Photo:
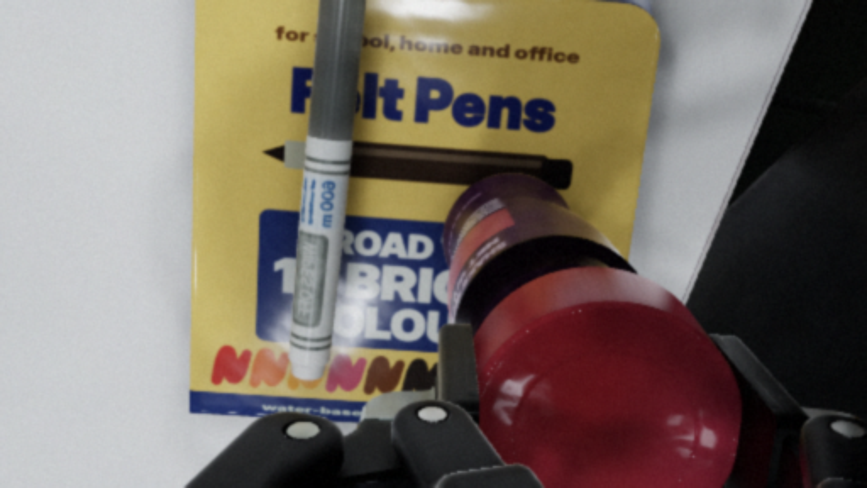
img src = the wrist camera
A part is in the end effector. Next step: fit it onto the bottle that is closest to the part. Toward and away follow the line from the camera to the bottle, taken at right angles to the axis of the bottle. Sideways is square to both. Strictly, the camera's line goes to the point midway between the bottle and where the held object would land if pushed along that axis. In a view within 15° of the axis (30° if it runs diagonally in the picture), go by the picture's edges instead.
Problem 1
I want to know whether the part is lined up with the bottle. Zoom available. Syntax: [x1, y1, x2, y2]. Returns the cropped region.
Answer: [390, 38, 840, 488]
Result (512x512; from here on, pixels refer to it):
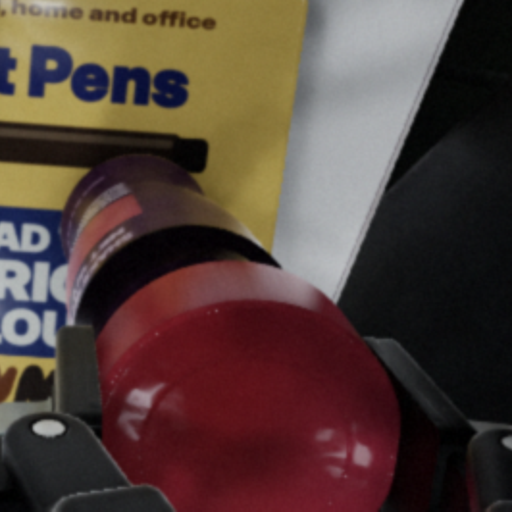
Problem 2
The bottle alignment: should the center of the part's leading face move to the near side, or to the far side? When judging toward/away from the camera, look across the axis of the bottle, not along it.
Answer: Far side
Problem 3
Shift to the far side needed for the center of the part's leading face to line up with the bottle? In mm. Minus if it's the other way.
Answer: 3
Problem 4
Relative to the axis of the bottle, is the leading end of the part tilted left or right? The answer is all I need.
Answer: Right
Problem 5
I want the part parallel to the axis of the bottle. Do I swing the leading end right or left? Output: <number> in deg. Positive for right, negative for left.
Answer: -3
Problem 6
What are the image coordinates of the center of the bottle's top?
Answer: (197, 356)
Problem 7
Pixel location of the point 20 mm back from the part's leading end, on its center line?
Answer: (243, 450)
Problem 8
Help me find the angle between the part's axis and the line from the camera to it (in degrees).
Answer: 27 degrees
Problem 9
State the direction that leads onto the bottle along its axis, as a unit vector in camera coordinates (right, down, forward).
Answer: [-0.03, -0.26, 0.97]
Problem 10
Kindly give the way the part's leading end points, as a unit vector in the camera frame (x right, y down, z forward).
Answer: [0.03, -0.27, 0.96]
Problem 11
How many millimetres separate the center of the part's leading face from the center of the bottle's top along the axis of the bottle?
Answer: 25 mm
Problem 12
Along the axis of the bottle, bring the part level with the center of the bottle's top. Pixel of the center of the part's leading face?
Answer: (197, 341)
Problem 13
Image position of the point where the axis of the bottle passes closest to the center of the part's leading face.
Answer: (224, 411)
